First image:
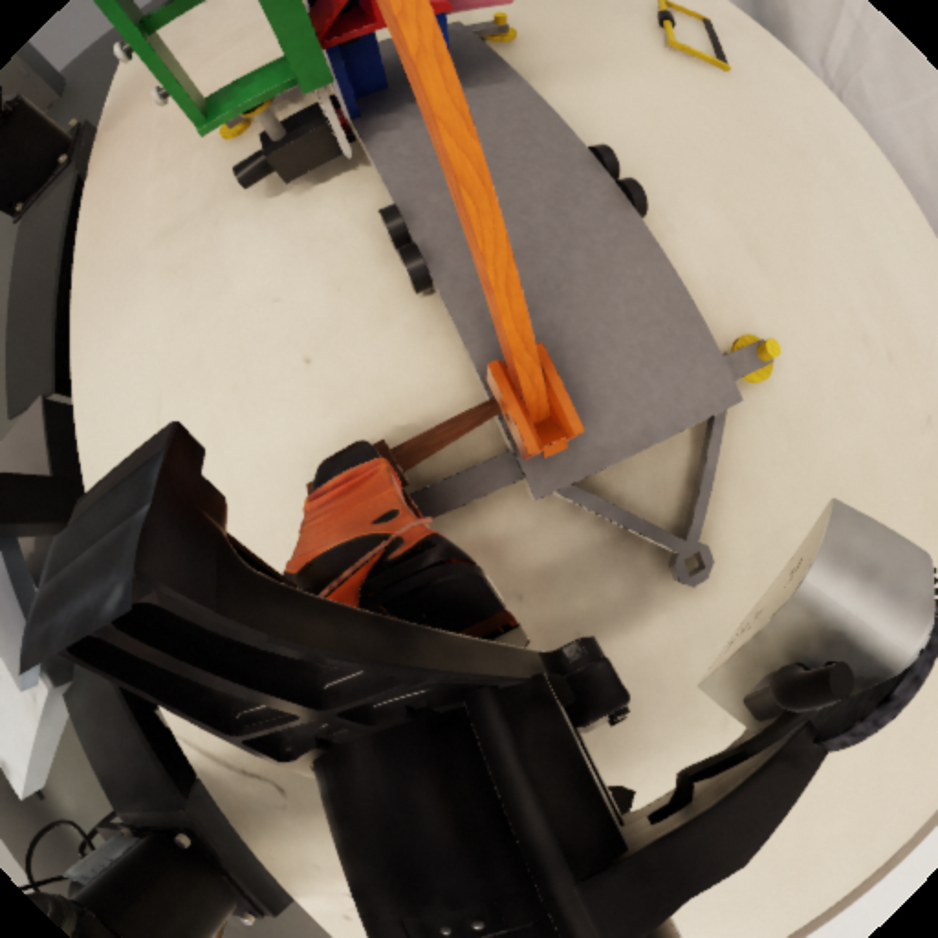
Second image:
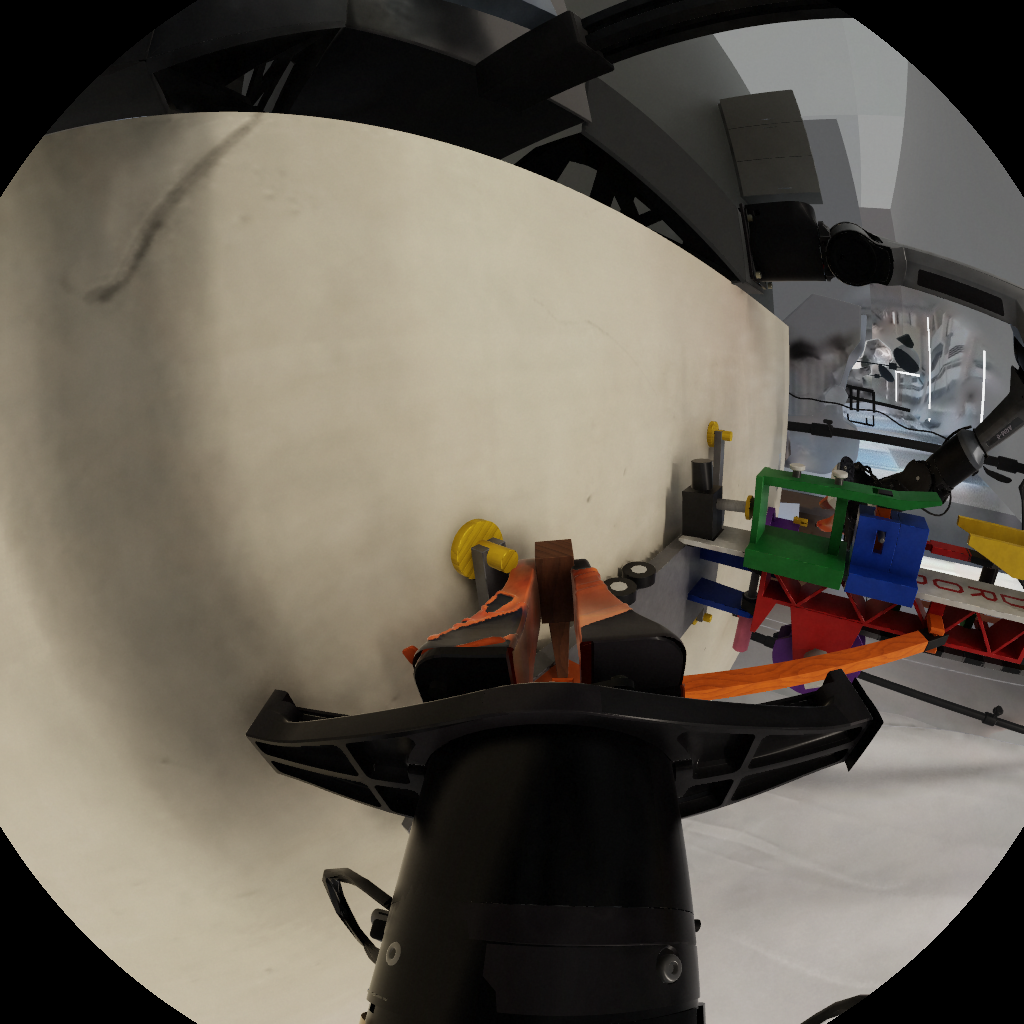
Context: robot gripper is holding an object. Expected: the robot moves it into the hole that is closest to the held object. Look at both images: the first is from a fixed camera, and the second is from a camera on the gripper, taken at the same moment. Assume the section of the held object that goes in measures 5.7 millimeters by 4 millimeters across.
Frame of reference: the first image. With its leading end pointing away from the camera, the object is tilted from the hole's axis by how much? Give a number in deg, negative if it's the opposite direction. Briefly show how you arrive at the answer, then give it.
If it were straight, the object would be seen about 84° from end-on
It's seen about 79° from end-on
Its tail end leans 84 - 79 = 5° toward the camera, so its leading end points away from the camera
=> 5
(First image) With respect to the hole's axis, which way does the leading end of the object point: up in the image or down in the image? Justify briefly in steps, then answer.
Leading end at (497, 404)
30 mm back along its center line: (421, 446)
If it were straight, that would be at (419, 440)
The difference has a component of 7.0 px down in the image
At about 2.91 px/mm, that's 7.0 / 2.91 = 2.4 mm
Its tail end leans asin(2.4 / 30) = 5° that way, so its leading end points up in the image
=> Up
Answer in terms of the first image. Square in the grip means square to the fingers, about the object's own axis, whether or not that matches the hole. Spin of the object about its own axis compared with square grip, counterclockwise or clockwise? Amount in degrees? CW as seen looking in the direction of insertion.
Counterclockwise, 3 degrees
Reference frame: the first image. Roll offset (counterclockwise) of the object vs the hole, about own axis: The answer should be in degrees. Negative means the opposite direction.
3
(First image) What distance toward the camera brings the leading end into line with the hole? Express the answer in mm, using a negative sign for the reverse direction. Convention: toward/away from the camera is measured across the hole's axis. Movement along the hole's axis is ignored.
3.1
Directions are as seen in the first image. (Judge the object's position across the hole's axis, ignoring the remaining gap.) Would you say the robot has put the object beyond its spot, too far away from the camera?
Yes
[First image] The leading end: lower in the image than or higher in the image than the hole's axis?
Higher
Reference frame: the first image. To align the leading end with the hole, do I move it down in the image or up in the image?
Down
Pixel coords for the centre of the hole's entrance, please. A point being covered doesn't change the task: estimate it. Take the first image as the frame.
(505, 409)
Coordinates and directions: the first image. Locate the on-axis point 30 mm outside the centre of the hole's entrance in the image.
(424, 446)
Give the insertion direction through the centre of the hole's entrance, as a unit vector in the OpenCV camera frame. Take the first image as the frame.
[0.91, -0.42, -0.02]
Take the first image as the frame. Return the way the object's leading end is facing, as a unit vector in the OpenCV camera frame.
[0.87, -0.49, 0.06]
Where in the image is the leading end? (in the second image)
(562, 674)
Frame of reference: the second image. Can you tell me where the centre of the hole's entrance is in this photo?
(562, 682)
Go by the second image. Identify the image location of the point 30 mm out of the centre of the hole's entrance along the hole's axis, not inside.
(560, 633)
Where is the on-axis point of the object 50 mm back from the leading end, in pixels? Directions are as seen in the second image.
(557, 594)
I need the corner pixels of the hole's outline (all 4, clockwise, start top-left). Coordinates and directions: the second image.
(553, 679), (572, 678), (572, 685), (553, 686)
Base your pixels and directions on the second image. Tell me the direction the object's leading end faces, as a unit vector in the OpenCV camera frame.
[0.12, 0.88, 0.45]
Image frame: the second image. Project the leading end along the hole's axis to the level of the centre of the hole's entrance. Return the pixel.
(562, 676)
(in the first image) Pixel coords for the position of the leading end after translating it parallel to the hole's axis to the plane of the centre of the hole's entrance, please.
(501, 403)
